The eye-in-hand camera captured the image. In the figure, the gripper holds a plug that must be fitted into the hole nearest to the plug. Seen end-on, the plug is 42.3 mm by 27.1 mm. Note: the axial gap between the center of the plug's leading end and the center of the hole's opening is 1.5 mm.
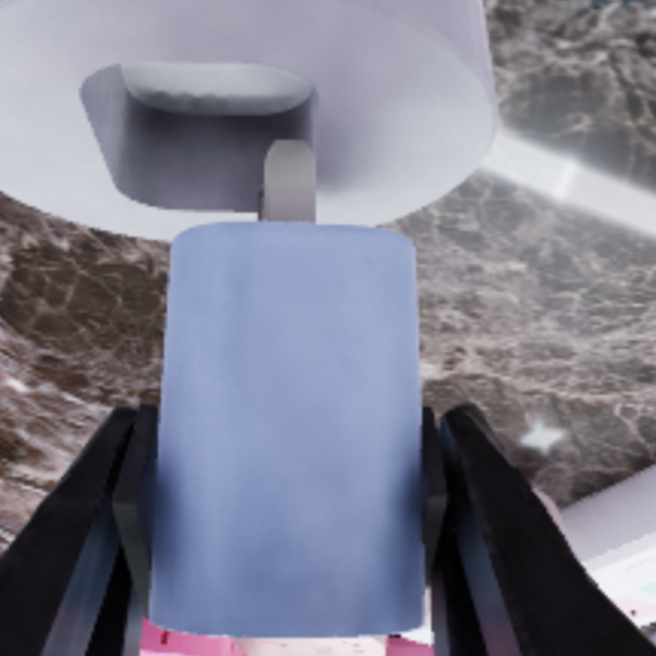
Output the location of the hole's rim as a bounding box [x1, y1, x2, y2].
[79, 62, 320, 212]
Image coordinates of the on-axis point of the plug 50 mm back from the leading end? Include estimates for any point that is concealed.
[277, 551]
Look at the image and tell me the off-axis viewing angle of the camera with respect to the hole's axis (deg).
64.2 deg
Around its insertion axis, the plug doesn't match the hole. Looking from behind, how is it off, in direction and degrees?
Clockwise by 5.2°
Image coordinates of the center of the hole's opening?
[206, 149]
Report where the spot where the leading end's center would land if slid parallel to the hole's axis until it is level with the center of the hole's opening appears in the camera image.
[285, 151]
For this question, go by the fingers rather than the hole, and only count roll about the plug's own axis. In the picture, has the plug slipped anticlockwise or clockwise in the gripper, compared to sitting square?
clockwise
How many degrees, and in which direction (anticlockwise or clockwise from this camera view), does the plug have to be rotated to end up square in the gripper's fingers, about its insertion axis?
5.4°, anticlockwise
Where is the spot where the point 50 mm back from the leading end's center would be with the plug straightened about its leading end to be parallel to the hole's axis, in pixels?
[282, 551]
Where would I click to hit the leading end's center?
[285, 161]
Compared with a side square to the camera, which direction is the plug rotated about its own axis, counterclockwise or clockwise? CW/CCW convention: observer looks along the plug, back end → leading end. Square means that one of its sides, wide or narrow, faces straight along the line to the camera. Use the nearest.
Clockwise
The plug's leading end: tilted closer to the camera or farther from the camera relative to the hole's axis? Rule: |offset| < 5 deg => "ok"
ok
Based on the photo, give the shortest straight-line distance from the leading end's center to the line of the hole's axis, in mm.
10.5 mm
